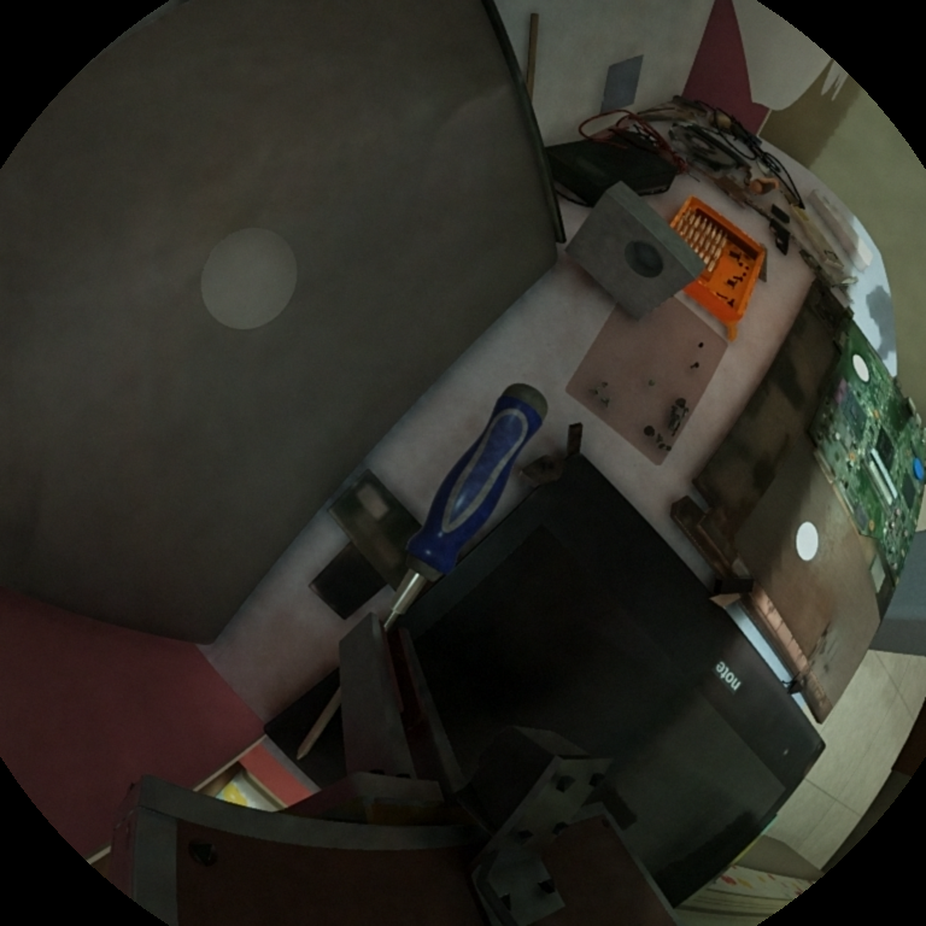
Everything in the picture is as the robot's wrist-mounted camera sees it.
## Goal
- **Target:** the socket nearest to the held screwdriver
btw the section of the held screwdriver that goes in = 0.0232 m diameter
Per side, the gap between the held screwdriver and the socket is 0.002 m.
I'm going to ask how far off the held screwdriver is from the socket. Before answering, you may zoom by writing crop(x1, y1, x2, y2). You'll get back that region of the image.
crop(350, 180, 760, 590)
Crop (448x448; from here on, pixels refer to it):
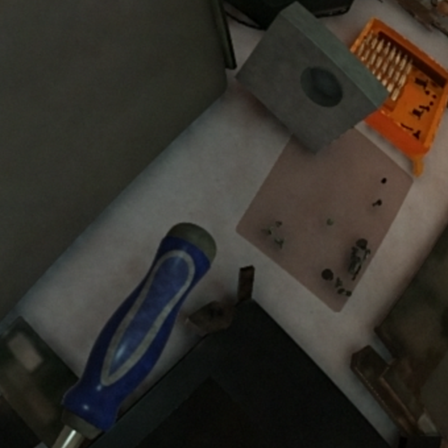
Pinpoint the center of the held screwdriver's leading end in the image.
(198, 233)
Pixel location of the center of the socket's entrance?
(321, 87)
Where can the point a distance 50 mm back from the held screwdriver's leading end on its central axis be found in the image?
(138, 331)
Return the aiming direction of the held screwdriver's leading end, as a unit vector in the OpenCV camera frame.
[0.52, -0.81, 0.26]
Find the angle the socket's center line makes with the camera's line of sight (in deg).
39.8°
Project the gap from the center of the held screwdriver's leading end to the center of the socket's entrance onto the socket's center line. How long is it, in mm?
122.9 mm
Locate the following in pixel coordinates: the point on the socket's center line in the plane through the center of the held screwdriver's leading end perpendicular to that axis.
(188, 224)
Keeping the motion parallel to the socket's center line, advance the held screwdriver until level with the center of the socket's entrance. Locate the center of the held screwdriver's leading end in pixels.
(328, 93)
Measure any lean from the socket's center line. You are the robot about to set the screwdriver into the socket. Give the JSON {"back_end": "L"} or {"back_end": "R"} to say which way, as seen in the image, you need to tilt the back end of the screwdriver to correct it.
{"back_end": "L"}
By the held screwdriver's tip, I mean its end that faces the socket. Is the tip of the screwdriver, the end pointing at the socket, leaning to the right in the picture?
No
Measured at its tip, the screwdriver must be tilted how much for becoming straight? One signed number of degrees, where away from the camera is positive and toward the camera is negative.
-6.5°
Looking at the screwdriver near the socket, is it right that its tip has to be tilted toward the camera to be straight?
Yes
